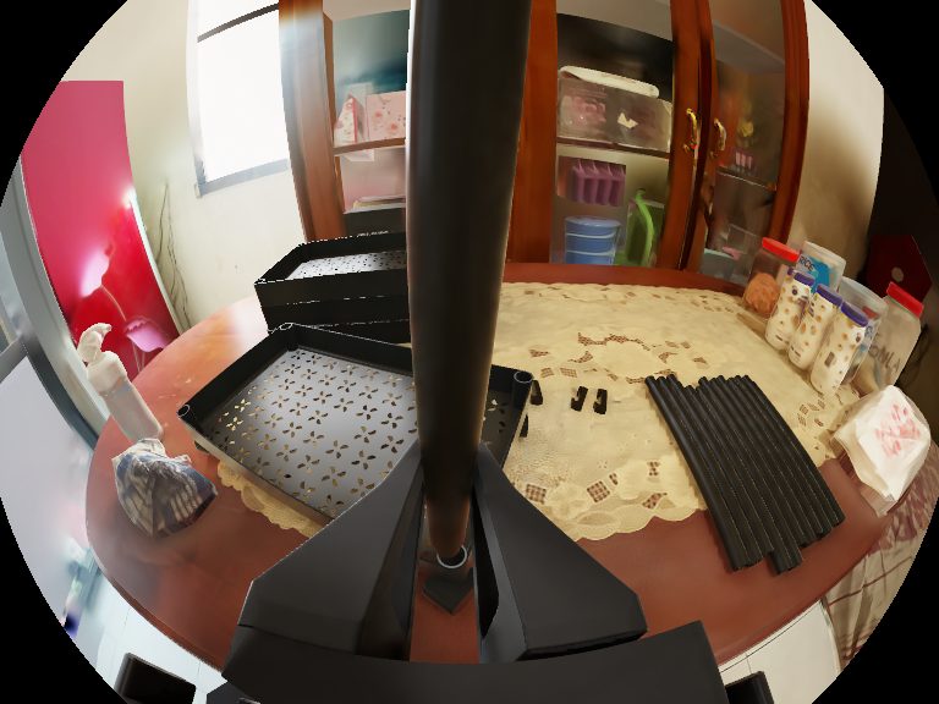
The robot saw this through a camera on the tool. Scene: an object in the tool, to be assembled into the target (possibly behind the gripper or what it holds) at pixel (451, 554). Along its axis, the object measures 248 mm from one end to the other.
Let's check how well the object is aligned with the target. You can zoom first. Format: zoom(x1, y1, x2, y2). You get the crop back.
zoom(390, 490, 520, 620)
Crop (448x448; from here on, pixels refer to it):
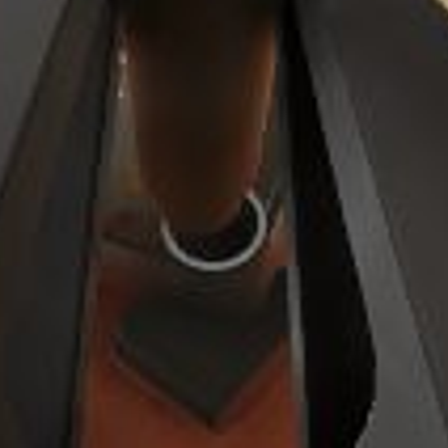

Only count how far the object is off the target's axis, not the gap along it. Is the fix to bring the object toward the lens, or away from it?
Away from the lens, 1.3 mm.

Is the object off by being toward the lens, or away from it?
Toward the lens, 1.3 mm.

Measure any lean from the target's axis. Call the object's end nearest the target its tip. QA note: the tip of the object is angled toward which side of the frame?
Left

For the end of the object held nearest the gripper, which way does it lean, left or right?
right

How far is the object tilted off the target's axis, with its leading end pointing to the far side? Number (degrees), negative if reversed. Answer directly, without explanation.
6

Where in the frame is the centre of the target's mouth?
(213, 222)

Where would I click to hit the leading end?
(197, 194)

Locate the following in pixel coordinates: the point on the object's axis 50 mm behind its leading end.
(199, 72)

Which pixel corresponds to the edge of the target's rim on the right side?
(256, 216)

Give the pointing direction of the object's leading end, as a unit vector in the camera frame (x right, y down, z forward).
[-0.06, 0.76, 0.64]

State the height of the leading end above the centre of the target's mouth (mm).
16.7 mm

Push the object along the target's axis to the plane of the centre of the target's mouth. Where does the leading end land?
(204, 231)
